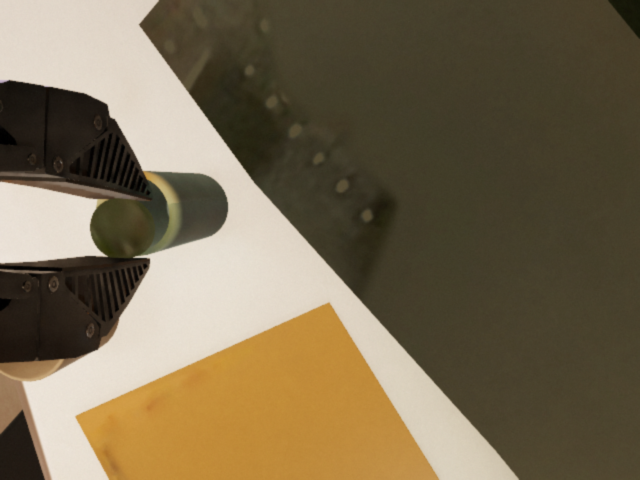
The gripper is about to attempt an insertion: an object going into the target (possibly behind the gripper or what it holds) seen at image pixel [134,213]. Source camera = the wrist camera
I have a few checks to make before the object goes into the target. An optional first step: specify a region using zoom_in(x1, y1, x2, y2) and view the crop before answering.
zoom_in(60, 150, 220, 310)
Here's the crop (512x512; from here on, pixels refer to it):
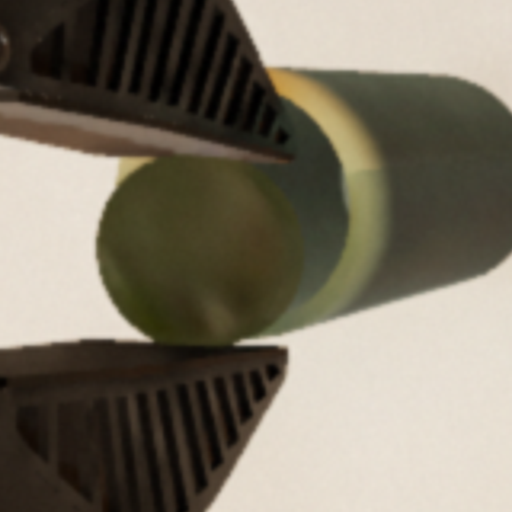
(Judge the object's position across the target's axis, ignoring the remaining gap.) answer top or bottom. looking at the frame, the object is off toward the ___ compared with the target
bottom
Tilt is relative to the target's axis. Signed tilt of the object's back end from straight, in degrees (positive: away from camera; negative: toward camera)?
-4°
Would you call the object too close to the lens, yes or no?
No
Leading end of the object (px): (213, 249)
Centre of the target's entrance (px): (238, 203)
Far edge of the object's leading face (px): (124, 261)
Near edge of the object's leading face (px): (304, 236)
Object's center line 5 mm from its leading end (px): (194, 252)
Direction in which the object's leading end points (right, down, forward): [0.10, -0.11, 0.99]
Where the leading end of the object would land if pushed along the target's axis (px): (232, 246)
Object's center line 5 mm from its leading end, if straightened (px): (192, 252)
